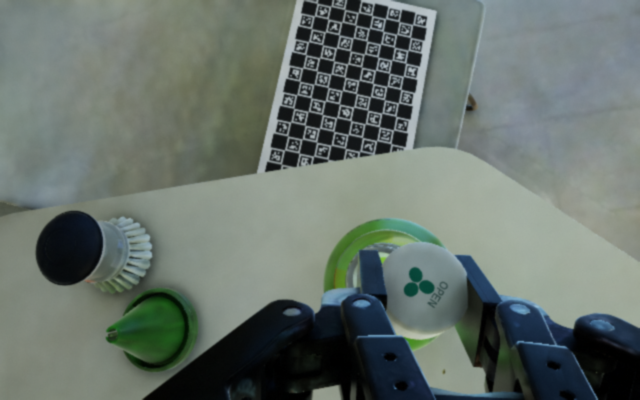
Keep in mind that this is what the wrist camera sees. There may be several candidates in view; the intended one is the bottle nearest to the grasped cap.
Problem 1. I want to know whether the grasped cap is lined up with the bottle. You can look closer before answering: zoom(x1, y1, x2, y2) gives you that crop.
zoom(290, 170, 520, 400)
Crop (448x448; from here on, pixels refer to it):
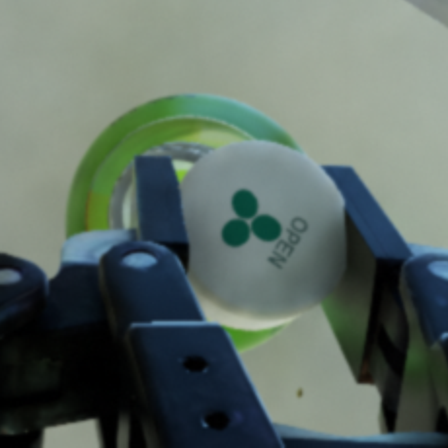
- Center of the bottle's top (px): (175,213)
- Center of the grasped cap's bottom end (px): (243,244)
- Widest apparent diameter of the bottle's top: 132 px
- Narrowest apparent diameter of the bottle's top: 128 px
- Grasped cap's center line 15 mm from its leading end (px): (258,228)
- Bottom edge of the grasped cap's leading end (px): (249,331)
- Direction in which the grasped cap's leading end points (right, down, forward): [0.02, 0.37, 0.93]
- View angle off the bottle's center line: 5°
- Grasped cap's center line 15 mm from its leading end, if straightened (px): (242,244)
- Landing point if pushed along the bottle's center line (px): (243,245)
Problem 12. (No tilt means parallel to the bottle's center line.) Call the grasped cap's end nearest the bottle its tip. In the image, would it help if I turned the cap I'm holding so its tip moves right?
Yes
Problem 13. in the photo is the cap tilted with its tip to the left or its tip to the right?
left
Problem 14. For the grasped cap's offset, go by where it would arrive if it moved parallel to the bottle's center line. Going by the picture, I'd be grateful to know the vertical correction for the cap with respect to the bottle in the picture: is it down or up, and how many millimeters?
Up, 6.0 mm
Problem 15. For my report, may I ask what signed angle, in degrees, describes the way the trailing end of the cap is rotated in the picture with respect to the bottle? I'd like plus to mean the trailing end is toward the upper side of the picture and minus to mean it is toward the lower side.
+10°
